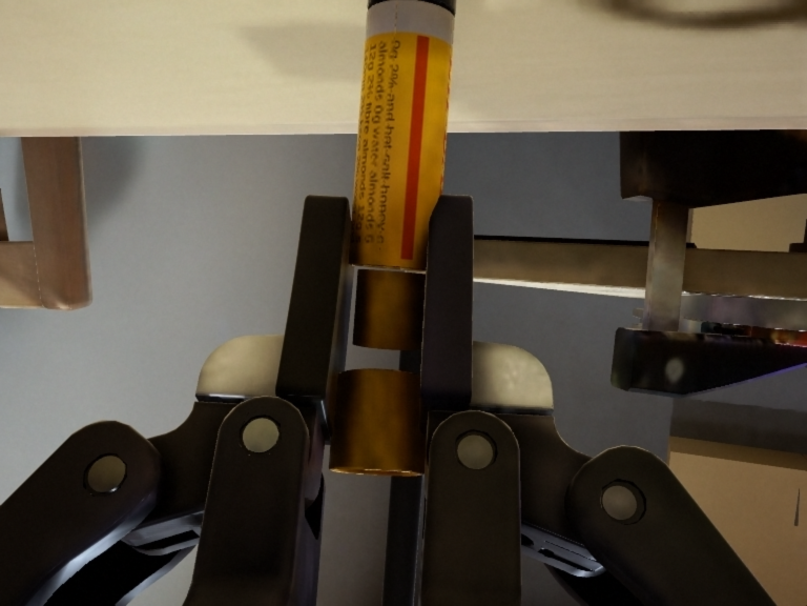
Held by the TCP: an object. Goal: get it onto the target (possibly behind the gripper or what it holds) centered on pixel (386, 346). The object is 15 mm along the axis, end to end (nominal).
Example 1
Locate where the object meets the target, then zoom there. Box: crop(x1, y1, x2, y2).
crop(300, 290, 480, 470)
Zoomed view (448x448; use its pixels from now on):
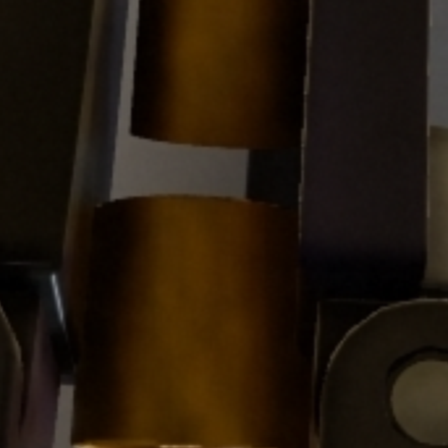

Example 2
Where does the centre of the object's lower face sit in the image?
(203, 216)

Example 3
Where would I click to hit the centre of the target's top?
(214, 139)

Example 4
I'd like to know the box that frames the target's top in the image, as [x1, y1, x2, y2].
[129, 129, 299, 149]

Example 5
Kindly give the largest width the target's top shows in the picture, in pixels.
170 px

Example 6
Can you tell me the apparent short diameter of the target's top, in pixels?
16 px

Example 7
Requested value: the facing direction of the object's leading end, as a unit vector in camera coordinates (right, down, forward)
[0.04, -0.96, 0.29]

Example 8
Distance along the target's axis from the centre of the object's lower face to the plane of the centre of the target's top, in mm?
5 mm

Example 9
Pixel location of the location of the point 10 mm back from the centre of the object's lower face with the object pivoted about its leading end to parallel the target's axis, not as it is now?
(192, 366)

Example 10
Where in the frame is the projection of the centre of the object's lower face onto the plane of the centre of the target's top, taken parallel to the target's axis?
(208, 143)

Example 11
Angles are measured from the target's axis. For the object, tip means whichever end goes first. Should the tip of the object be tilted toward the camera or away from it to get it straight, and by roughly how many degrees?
Toward the camera, 19°

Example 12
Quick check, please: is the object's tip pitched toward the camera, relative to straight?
No

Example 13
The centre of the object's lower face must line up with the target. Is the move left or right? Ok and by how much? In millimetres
0 mm

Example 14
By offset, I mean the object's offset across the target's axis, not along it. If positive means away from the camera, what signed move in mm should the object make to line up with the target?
+3 mm

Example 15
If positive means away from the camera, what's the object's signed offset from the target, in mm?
-3 mm
